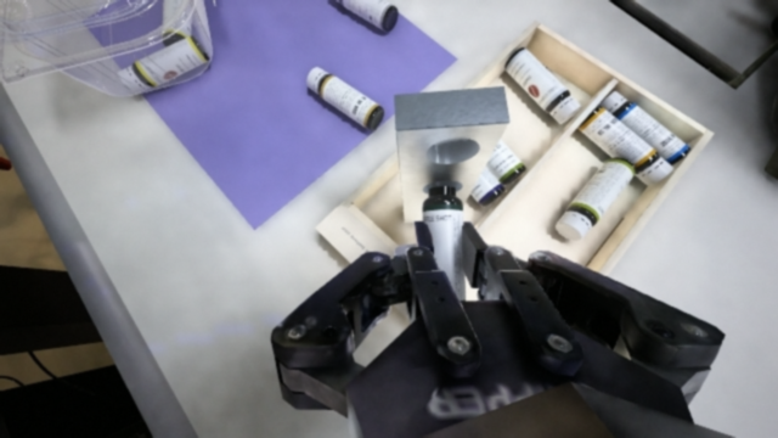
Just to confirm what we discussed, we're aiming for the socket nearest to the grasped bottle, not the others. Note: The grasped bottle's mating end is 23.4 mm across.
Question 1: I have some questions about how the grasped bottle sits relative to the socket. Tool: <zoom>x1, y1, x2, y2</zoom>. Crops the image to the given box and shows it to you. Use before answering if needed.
<zoom>350, 140, 520, 310</zoom>
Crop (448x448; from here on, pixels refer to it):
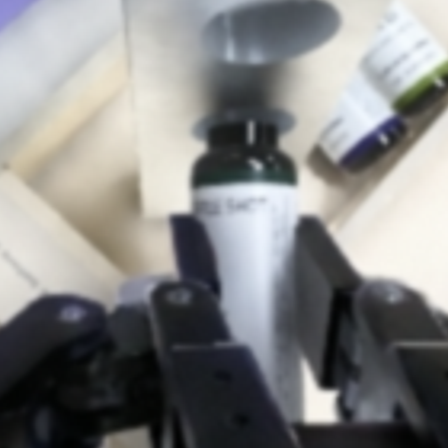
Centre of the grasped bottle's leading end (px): (241, 129)
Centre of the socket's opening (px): (243, 127)
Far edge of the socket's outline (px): (244, 145)
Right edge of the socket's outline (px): (296, 122)
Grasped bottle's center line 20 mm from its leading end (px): (243, 217)
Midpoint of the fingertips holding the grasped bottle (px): (239, 250)
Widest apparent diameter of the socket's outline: 106 px
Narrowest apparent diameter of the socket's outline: 37 px
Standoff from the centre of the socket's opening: 1.7 mm
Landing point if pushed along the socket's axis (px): (241, 122)
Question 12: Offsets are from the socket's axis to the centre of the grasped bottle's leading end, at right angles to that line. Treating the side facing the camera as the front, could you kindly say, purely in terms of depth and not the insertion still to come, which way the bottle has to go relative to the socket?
Toward the back
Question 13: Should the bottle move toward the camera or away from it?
away
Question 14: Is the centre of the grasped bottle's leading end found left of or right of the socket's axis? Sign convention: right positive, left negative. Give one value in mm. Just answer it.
-0.4
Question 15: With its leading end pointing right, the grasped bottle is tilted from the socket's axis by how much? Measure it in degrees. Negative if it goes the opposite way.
3
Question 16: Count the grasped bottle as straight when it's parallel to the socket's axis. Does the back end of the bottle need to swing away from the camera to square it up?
No
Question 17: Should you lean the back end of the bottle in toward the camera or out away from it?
toward
